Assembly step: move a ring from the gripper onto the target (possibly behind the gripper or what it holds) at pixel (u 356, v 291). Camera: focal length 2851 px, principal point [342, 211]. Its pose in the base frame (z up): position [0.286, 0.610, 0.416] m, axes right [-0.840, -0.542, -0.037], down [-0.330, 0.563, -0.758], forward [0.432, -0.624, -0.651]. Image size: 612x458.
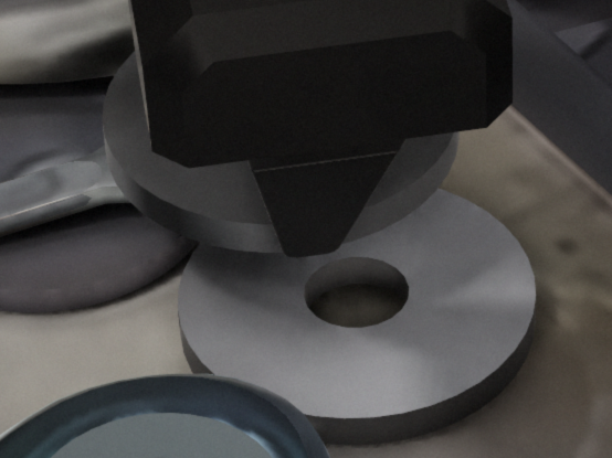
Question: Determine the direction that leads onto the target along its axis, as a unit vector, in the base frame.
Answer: [0.00, 0.00, -1.00]
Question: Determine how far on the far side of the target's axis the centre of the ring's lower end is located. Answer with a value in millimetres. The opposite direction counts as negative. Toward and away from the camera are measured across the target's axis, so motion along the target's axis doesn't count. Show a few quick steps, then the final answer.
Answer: Leading end at [282, 134], target at [356, 291]
Gap along the axis ≈ 21.0 mm
Pushed straight on, it lands at [287, 210]
Its miss has a component of 85.7 px to the far side
Scale that way ≈ 3.14 px/mm
Offset = 85.7 / 3.14 = 27.3 mm
Answer: 27.3
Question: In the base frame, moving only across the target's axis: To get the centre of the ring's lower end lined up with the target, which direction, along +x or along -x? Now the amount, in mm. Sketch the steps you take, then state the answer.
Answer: Move right ≈ 13.5 mm, along [-0.82, -0.58, 0.00]
Move to the far side ≈ -27.3 mm, along [0.58, -0.82, 0.00]
x: 13.5 × -0.82 + -27.3 × 0.58 = -26.9 mm
Answer: 26.9 mm -x
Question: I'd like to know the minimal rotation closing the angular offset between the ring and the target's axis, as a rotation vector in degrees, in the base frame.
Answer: [0, 1, 0]
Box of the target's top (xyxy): [177, 177, 535, 417]
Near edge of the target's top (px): [365, 419]
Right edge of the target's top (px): [536, 281]
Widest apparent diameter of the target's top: 359 px
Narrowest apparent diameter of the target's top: 240 px
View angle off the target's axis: 48°
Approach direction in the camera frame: [0.04, 0.76, 0.65]
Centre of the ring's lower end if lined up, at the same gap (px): [352, 215]
